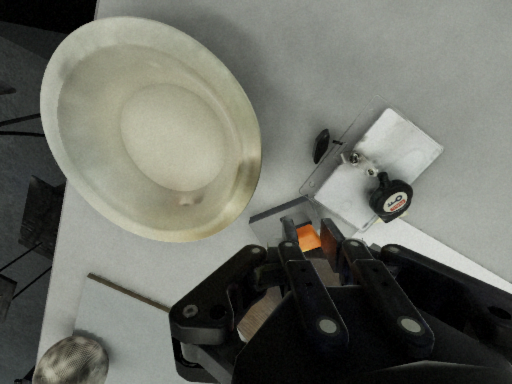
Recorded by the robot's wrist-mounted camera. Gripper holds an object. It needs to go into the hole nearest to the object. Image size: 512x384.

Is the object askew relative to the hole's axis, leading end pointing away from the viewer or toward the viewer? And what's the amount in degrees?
toward, 1 deg
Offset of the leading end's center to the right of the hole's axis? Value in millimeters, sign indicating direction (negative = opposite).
5.2
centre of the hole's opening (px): [295, 221]
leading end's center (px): [303, 234]
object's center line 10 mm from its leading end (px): [304, 242]
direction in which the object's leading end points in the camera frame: [0.09, -0.45, 0.89]
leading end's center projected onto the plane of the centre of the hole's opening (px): [301, 220]
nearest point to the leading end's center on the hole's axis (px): [296, 235]
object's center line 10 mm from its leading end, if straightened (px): [304, 242]
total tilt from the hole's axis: 2 deg
